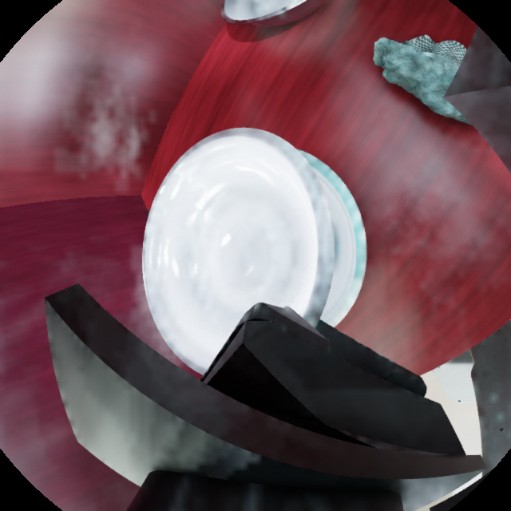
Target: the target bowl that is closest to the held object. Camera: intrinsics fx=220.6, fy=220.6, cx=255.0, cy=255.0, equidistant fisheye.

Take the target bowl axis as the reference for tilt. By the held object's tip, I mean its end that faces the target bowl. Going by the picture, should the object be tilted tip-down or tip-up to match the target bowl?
tip-up

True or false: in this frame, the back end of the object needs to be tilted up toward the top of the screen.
False

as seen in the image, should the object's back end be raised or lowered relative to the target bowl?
it should be lowered.

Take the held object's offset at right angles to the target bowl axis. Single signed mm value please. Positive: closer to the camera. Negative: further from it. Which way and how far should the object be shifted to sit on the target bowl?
1.8

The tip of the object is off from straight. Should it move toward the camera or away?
toward
